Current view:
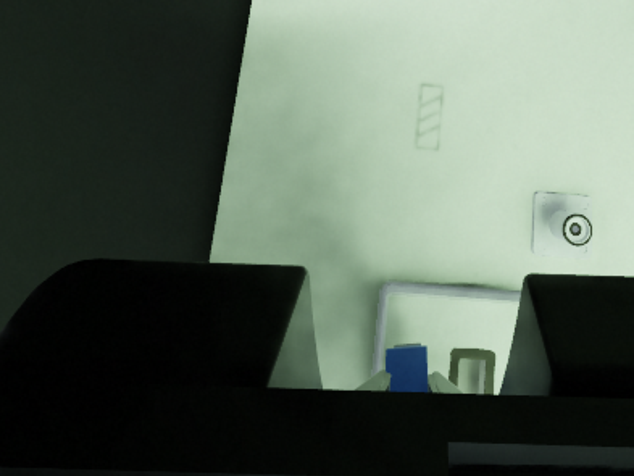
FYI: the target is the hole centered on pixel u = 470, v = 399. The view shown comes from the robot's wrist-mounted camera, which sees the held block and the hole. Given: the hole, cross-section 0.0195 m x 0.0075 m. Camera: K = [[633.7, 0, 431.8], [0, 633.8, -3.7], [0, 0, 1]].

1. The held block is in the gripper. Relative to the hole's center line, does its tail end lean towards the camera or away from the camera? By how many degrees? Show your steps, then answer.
If it were straight, the held block would be seen about 17° from end-on
It's seen about 15° from end-on
Its tail end leans 17 - 15 = 2° towards the camera, so its leading end points away from the camera
So: Towards, 2 degrees
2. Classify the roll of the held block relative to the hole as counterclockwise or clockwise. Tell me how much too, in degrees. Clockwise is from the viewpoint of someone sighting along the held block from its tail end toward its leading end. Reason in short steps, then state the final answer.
Across its leading end, its midline runs from [396, 386] to [423, 384]
Matched to the hole, that would run from [396, 384] to [423, 386]
So it's rolled about 9° counterclockwise
So: Counterclockwise, 9 degrees
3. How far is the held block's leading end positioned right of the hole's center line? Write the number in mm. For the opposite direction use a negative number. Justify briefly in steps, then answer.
Leading end at [409, 385], hole at [470, 399]
Gap along the axis ≈ 14.0 mm
Pushed straight in, it lands at [407, 368]
Its miss has a component of 53.3 px left
Scale that way ≈ 3.82 px/mm
Offset = 53.3 / 3.82 = 14.0 mm
So: -14.0
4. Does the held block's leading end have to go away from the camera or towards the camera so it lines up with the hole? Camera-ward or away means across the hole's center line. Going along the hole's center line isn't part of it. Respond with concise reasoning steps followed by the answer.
Leading end at [409, 385], hole at [470, 399]
Gap along the axis ≈ 14.0 mm
Pushed straight in, it lands at [407, 368]
Its miss has a component of 49.9 px towards the camera
Scale that way ≈ 4.19 px/mm
Offset = 49.9 / 4.19 = 11.9 mm
So: Away
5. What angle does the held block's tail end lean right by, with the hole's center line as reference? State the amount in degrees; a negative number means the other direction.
-3
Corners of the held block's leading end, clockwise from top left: [394, 344], [420, 342], [425, 427], [398, 430]
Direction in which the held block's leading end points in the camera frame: [-0.02, 0.29, 0.96]
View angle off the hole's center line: 19 degrees
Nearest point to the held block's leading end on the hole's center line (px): [477, 420]
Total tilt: 3 degrees
